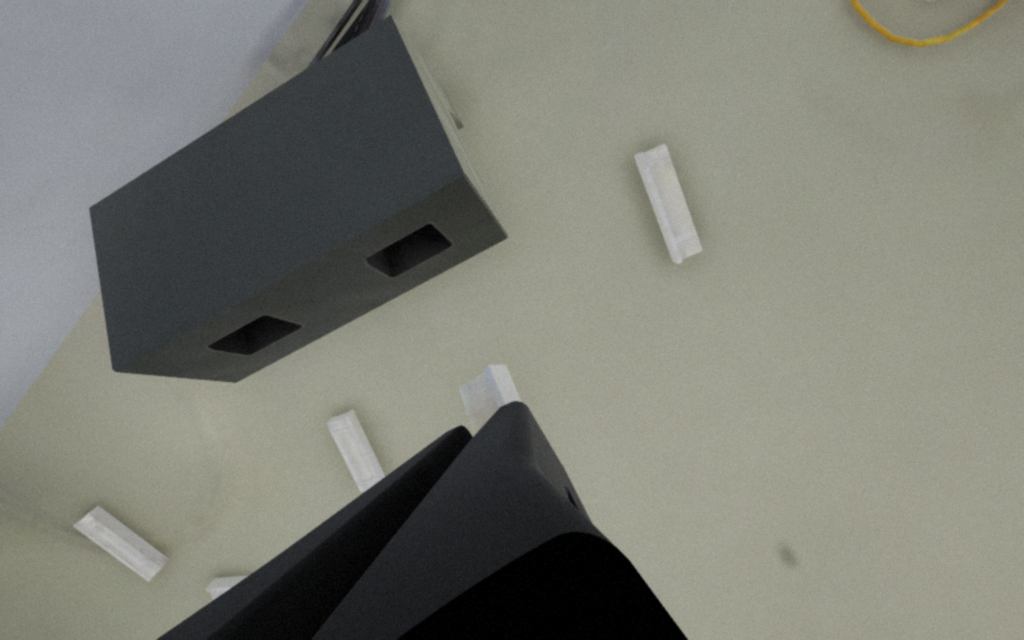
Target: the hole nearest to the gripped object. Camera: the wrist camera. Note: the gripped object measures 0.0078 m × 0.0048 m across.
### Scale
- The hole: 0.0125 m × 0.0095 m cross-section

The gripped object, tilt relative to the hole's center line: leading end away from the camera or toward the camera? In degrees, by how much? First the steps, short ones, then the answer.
If it were straight, the gripped object would be seen about 78° from end-on
It's seen about 76° from end-on
Its rear end leans 78 - 76 = 2° toward the camera, so its leading end points away from the camera
=> away, 2 deg
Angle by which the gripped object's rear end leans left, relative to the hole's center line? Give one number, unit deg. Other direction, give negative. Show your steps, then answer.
Leading end at (480, 374)
10 mm back along its center line: (503, 434)
If it were straight, that would be at (504, 433)
The difference has a component of 1.0 px left
At about 6.57 px/mm, that's 1.0 / 6.57 = 0.2 mm
Its rear end leans asin(0.2 / 10) = 1° that way, so its leading end points right
=> 1
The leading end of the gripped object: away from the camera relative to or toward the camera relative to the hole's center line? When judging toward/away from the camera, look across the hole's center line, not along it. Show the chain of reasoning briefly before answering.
Leading end at (480, 374), hole at (410, 252)
Gap along the axis ≈ 22.8 mm
Pushed straight in, it lands at (432, 256)
Its miss has a component of 11.3 px away from the camera
Scale that way ≈ 2.9 px/mm
Offset = 11.3 / 2.9 = 3.9 mm
=> away
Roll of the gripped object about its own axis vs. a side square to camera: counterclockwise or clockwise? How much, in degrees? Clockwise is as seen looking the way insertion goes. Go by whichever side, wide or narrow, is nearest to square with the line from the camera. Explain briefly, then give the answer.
Across its leading end, its midline runs from (463, 385) to (498, 363)
Square to the camera, that would run from (457, 383) to (503, 365)
So it's rolled about 35° counterclockwise
=> counterclockwise, 35 deg
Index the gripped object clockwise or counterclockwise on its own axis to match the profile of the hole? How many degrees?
clockwise, 20 deg
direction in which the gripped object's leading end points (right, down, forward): [-0.38, -0.87, 0.33]
